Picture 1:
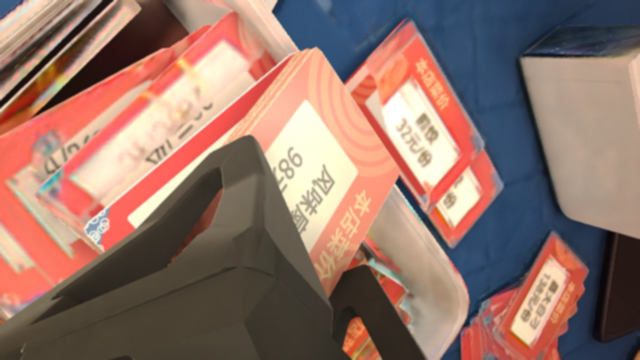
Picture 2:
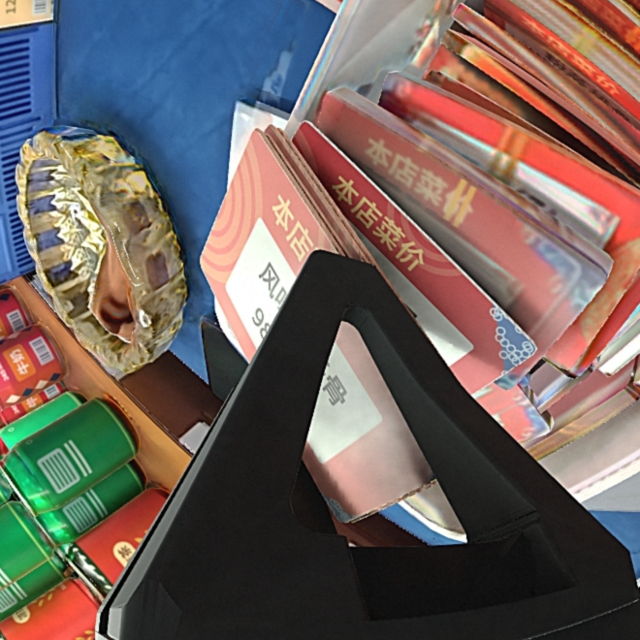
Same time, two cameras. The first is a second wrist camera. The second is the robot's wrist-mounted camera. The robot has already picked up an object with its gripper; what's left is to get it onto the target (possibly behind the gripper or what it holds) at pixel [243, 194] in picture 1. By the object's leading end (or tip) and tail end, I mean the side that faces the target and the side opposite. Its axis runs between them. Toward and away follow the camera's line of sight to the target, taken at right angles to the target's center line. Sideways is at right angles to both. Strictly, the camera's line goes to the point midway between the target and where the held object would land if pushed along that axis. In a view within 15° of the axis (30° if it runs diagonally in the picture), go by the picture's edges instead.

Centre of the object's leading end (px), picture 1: x=276, y=216
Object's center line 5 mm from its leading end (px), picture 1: x=287, y=216
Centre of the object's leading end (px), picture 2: x=322, y=329
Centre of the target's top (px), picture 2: x=367, y=287
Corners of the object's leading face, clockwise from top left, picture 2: x=280, y=123, x=500, y=439, x=362, y=512, x=219, y=257
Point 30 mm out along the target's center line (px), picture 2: x=304, y=341
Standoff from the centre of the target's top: 24.1 mm
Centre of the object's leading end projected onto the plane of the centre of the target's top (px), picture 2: x=371, y=287
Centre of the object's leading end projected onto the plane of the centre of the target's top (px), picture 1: x=243, y=198
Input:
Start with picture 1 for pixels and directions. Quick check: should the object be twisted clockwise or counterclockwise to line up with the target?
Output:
clockwise
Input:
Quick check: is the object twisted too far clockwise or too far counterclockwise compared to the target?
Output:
counterclockwise
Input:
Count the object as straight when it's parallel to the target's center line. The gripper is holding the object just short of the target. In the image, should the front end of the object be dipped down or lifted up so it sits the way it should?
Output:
up
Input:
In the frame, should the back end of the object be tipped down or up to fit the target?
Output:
down
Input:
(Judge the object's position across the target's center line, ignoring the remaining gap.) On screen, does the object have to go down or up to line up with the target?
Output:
Up
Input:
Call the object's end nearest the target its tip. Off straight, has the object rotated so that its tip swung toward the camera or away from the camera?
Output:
Toward the camera
